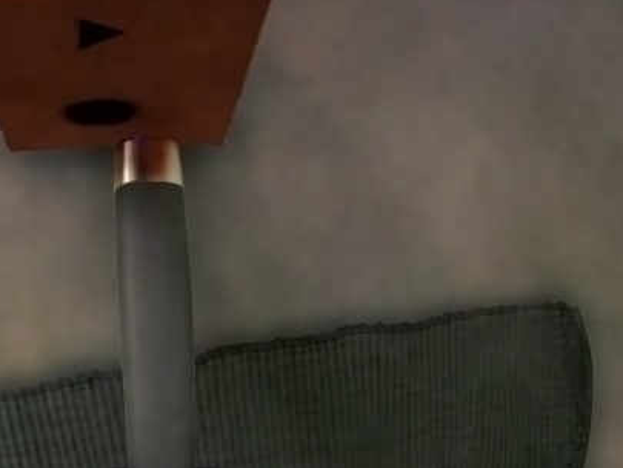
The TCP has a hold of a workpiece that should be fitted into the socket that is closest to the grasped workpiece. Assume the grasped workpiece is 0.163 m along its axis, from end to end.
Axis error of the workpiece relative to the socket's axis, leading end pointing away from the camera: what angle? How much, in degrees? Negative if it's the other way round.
8
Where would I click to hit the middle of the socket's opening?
(100, 113)
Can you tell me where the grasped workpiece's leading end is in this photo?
(146, 146)
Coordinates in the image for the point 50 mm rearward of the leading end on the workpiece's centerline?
(157, 362)
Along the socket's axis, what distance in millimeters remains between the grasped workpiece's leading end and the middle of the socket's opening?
9.4 mm
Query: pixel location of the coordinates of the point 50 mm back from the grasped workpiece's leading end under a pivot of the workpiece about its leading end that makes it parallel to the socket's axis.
(156, 369)
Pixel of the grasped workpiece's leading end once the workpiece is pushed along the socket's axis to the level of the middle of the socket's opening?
(143, 110)
